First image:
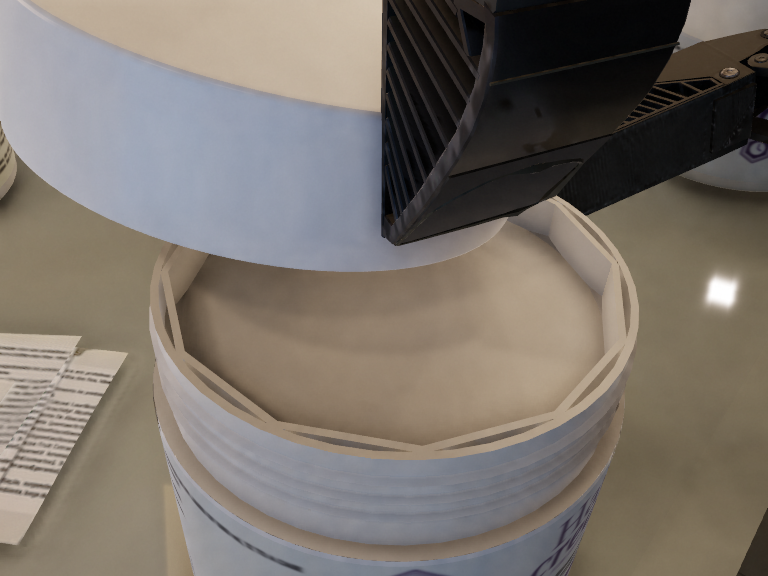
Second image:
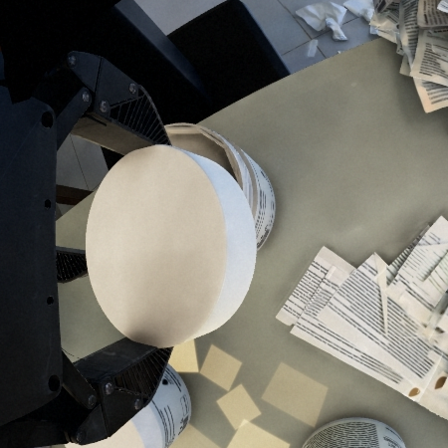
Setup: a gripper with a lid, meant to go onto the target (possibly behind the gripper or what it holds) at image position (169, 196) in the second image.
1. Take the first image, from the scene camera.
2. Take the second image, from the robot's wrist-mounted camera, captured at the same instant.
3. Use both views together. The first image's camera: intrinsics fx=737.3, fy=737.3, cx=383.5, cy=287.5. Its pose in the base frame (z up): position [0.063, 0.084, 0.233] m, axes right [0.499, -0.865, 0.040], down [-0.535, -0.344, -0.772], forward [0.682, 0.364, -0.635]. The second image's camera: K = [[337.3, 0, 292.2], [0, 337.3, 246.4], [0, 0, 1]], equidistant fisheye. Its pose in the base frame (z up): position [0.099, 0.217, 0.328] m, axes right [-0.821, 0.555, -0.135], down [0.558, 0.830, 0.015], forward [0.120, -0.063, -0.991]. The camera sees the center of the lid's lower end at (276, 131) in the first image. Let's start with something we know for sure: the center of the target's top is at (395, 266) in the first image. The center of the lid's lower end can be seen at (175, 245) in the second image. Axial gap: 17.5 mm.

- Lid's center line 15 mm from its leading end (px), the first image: (288, 60)
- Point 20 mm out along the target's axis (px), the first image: (401, 179)
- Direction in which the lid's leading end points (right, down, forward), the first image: [-0.24, 0.81, 0.54]
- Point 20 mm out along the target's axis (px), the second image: (153, 191)
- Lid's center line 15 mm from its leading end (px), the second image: (156, 246)
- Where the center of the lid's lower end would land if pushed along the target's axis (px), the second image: (188, 245)
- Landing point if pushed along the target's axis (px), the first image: (280, 203)
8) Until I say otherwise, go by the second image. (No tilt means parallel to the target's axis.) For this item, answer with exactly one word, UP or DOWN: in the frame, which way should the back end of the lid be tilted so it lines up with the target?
UP
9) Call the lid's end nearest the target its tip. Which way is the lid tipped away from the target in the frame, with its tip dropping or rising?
rising
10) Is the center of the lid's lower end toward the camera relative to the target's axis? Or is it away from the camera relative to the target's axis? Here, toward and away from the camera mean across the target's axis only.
Toward
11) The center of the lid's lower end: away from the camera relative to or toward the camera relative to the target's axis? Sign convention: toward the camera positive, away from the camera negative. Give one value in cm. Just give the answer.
+1.74
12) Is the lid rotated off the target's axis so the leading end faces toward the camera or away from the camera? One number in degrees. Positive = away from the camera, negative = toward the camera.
-13
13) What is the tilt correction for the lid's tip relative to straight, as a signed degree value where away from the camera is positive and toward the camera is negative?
+13°
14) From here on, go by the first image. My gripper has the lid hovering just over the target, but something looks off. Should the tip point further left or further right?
Further right.
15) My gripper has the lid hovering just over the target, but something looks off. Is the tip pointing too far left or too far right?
Too far left.
